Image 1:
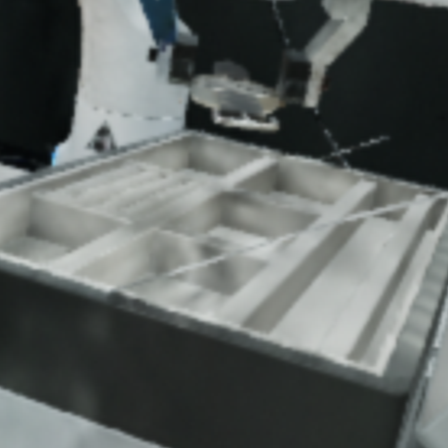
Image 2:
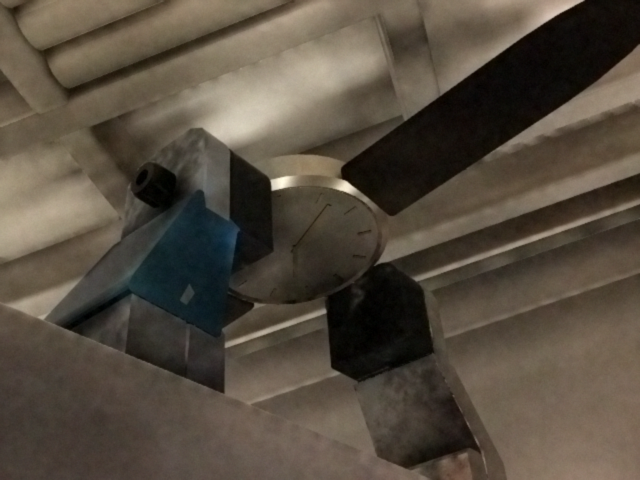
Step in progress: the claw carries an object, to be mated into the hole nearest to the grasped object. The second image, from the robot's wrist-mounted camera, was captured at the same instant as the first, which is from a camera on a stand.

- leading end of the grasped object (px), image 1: (232, 104)
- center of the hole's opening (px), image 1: (249, 217)
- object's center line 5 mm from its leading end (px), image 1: (234, 92)
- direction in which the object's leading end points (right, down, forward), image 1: [-0.16, 0.95, 0.27]
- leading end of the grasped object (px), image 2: (289, 218)
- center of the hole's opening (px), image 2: (268, 142)
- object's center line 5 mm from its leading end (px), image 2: (292, 238)
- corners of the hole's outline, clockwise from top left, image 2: (90, 127), (382, 14), (421, 155), (178, 244)
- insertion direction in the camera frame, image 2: [-0.19, -0.73, 0.65]
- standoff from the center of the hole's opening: 41.1 mm
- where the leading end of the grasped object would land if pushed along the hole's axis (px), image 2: (259, 86)
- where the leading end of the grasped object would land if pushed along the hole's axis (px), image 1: (214, 205)
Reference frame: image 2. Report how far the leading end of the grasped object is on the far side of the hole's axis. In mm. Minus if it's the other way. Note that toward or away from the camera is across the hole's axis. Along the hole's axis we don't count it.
-16.5
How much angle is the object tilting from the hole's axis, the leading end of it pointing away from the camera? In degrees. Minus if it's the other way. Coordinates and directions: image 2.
0
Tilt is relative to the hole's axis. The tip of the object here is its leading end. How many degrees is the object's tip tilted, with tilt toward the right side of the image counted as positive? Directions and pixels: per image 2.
2°
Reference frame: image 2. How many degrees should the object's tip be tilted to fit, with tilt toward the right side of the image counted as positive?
-2°
